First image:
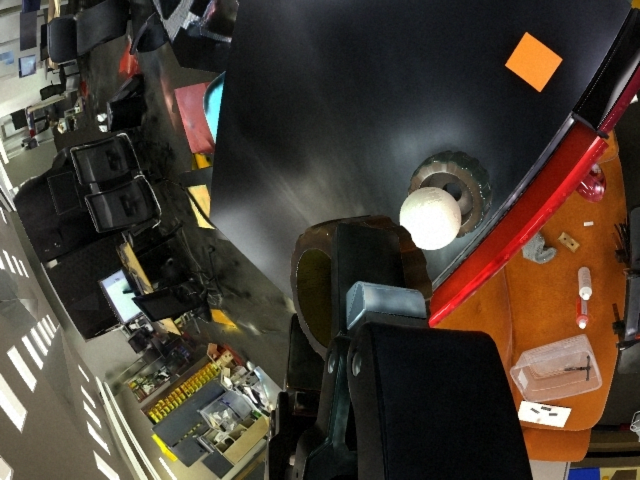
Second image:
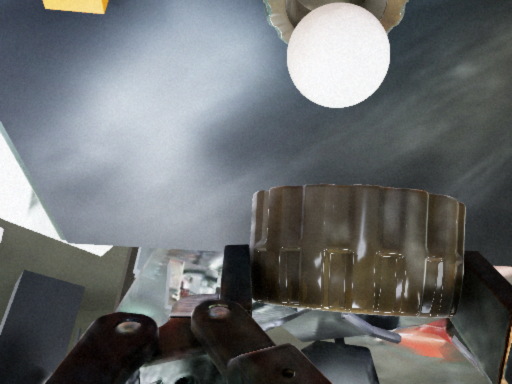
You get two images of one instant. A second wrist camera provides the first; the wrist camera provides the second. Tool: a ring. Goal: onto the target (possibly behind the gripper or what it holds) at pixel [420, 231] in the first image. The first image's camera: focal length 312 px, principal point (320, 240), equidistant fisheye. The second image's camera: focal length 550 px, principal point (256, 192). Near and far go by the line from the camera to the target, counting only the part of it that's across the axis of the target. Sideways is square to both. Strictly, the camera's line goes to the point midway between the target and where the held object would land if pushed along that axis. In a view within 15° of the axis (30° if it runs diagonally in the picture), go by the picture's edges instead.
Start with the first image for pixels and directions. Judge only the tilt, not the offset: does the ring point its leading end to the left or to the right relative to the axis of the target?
right
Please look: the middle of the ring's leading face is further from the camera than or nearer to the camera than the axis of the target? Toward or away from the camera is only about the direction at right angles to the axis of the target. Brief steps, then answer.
The first image: leading end at (380, 283), target at (420, 231)
The second image: leading end at (355, 201), target at (338, 91)
Let g be the gap along the axis, d the offset away from the first image's camera, and s the offset to the right in the first image
s ≈ 1.2 mm
In the first image it looks 28.8 mm out along the axis: 0.53 g + 0.85 d - 0.01 s = 28.8
In the second image it looks 32.3 mm out along the axis: 0.7 g + 0.12 d - 0.71 s = 32.3
Solving: g = 46.5 mm, d = 4.9 mm
Answer: further
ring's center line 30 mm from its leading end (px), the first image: (323, 298)
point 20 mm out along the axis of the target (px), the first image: (407, 247)
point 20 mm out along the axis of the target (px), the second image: (338, 135)
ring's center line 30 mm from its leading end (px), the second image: (350, 303)
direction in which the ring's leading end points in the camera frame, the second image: [0.07, -0.99, 0.16]
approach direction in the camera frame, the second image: [0.08, -0.81, 0.57]
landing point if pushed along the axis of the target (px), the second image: (352, 90)
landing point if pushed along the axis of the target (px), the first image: (417, 238)
